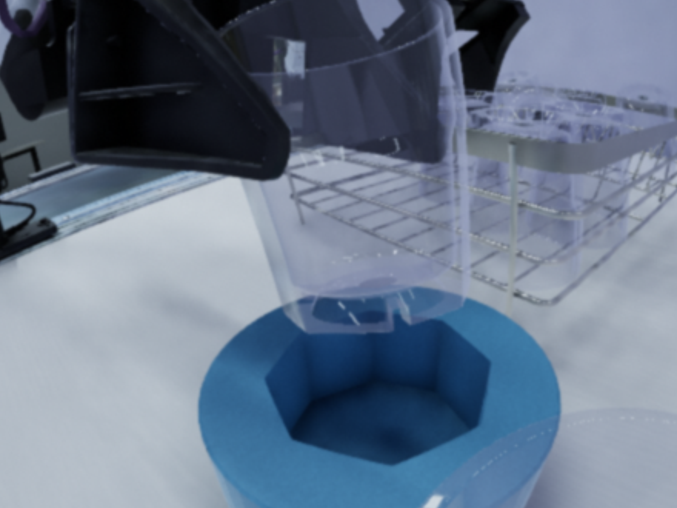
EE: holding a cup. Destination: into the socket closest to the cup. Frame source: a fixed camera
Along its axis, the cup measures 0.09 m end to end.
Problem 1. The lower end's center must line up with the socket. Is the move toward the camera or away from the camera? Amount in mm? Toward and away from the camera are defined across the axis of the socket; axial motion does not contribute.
16 mm toward
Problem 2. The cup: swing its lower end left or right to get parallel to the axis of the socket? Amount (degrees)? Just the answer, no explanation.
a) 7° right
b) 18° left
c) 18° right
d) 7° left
d
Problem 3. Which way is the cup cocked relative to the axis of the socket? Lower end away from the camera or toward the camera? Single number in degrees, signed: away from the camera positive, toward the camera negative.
-14
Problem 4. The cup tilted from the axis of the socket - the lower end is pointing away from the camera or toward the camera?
toward
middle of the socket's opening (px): (380,372)
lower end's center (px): (378,298)
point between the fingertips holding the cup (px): (390,124)
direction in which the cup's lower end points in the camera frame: [0.20, 0.96, 0.20]
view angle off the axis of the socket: 49°
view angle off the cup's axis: 73°
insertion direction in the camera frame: [0.14, 0.88, 0.45]
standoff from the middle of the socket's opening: 19 mm
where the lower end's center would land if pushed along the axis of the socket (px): (378,343)
